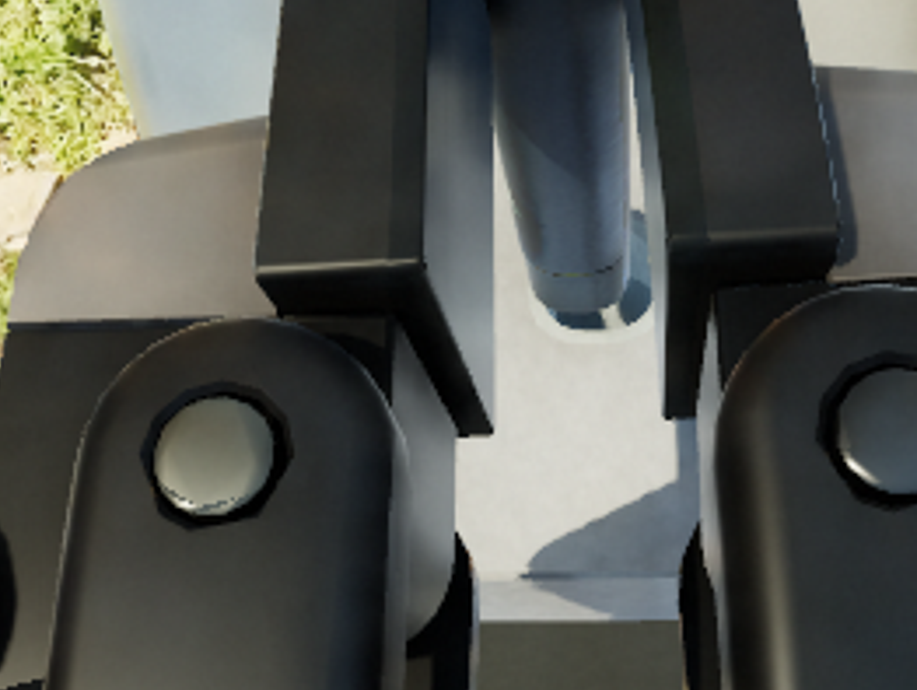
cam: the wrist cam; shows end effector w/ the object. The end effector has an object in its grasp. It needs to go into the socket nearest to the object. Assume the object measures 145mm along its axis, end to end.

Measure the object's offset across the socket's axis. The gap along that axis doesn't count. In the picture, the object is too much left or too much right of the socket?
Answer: Too much left
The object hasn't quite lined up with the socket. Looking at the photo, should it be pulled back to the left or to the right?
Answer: It should be pulled back to the right.
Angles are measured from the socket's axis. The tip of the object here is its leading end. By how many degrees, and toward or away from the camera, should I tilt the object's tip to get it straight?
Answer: 3 degrees, toward the camera.
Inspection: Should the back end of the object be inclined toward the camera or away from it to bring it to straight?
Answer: The back end should be inclined 3° away from the camera.
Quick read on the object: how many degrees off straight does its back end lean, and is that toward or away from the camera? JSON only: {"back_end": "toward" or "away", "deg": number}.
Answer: {"back_end": "toward", "deg": 3}
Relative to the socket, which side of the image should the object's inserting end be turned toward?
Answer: Right
